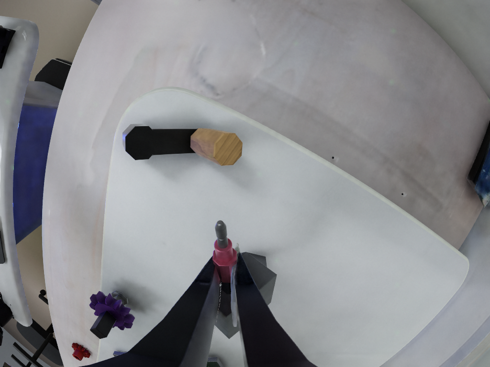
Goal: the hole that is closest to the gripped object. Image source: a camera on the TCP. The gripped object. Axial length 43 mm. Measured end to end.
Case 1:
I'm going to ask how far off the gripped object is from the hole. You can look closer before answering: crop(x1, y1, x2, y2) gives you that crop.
crop(180, 210, 290, 320)
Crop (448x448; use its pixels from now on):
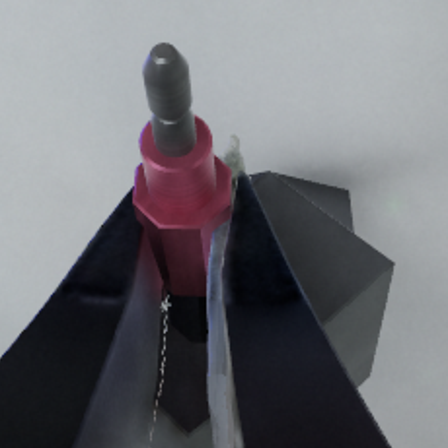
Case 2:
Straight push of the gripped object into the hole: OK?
No. Tilt the gripped object's rear end 11° away from the camera, pivoting on its leading end. Shift the gripped object 2.2 mm right and 2.5 mm toward the camera. Then slide it straight in.
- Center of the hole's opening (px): (213, 300)
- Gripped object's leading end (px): (193, 258)
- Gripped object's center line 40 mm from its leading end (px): (165, 72)
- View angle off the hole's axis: 32°
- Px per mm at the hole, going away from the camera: 6.7
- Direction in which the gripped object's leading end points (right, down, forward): [0.00, 0.72, 0.70]
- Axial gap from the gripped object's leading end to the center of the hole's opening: 6.0 mm
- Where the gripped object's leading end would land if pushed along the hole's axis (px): (195, 285)
